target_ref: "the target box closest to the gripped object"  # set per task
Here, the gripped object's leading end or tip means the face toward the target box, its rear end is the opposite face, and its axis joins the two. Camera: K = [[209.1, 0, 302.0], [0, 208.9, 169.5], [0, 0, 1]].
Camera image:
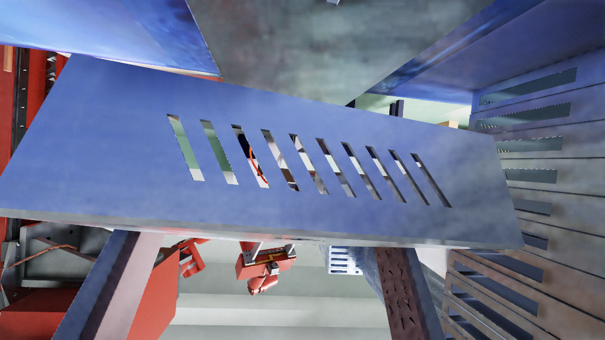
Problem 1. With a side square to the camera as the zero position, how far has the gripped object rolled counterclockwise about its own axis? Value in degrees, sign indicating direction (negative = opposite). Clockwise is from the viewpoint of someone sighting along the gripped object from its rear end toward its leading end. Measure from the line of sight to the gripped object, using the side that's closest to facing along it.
-6
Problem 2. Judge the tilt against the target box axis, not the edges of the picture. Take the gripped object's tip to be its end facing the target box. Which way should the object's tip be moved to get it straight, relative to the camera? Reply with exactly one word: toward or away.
toward
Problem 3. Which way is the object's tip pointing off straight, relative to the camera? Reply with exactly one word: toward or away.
away
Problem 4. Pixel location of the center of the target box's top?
x=298, y=76
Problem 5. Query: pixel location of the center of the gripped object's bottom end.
x=278, y=190
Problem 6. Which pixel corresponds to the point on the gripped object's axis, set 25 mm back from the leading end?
x=274, y=235
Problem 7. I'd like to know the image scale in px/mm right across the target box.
1.7
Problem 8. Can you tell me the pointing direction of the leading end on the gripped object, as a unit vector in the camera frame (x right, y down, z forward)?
[0.05, -0.94, 0.34]
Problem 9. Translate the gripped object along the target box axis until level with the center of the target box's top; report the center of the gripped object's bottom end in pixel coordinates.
x=287, y=74
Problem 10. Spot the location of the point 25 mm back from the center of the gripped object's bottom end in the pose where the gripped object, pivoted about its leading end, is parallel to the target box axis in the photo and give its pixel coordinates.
x=275, y=233
